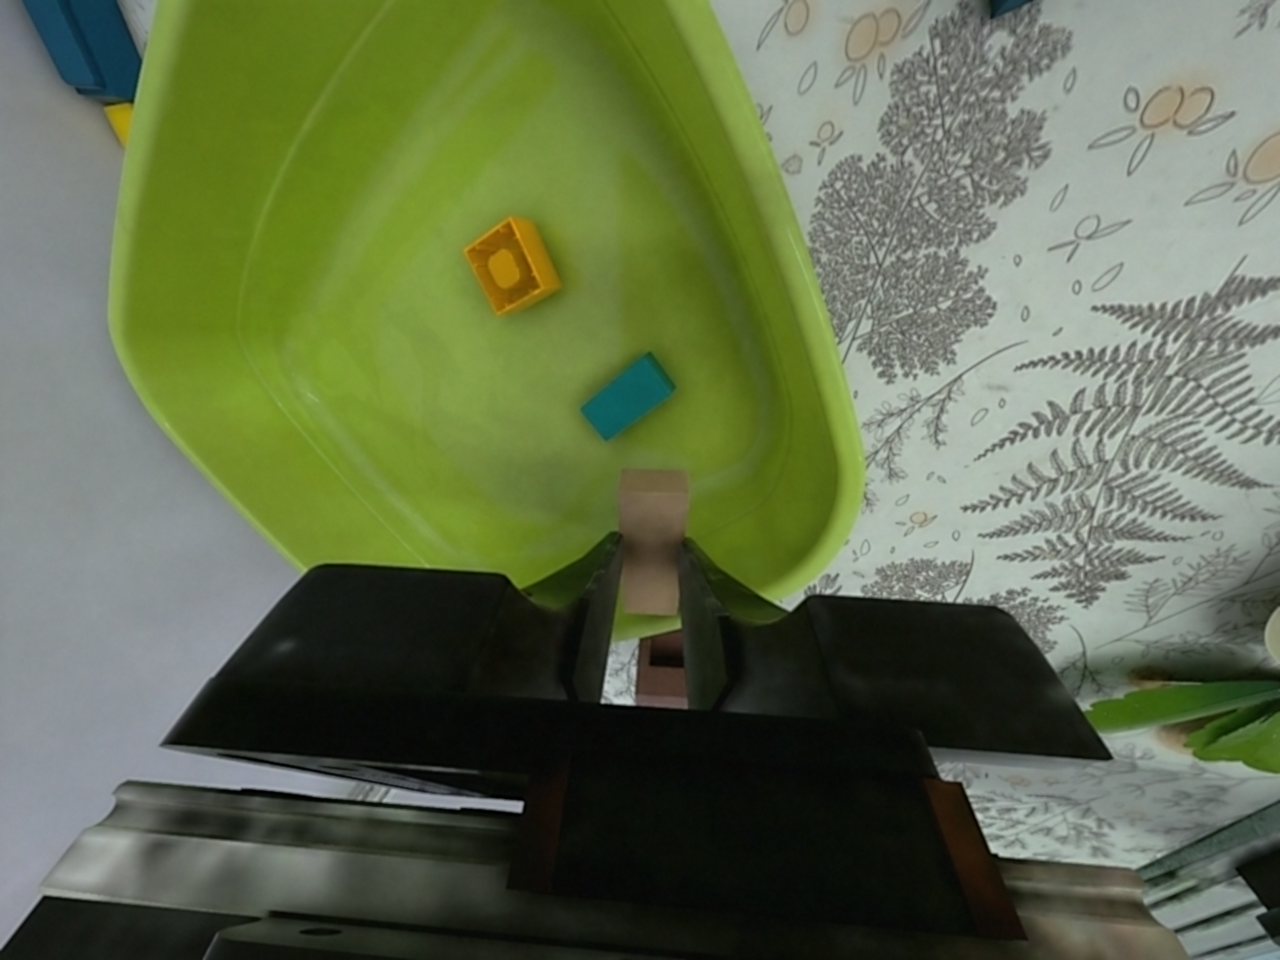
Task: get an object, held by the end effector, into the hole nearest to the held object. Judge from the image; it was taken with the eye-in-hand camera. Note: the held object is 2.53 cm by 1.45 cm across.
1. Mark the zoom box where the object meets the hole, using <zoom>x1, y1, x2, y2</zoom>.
<zoom>490, 450, 770, 730</zoom>
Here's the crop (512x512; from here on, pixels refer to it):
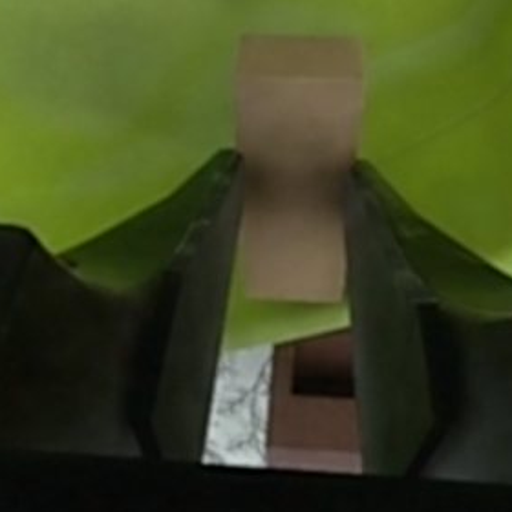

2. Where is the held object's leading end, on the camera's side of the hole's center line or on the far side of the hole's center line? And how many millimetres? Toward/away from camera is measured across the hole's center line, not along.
2.0 mm to the camera's side

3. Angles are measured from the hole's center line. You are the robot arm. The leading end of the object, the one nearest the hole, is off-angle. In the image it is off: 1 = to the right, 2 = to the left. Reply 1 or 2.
2

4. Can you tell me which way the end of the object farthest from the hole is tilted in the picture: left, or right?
Right

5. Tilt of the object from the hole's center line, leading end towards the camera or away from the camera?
Towards

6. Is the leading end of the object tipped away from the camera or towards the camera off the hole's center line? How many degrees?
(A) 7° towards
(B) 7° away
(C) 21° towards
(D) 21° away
A

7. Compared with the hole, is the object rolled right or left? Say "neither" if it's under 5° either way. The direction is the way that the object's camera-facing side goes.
neither

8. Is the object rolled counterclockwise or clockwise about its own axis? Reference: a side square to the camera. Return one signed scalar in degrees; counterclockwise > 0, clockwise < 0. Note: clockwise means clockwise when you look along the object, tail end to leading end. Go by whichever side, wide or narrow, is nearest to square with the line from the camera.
0
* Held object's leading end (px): [292, 276]
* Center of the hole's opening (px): [330, 371]
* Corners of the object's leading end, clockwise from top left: [247, 251], [340, 255], [341, 304], [242, 299]
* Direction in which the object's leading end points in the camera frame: [0.00, 0.78, 0.62]
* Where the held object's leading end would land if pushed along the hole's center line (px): [296, 376]
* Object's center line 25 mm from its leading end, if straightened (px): [290, 226]
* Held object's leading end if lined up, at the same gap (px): [335, 270]
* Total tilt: 7°
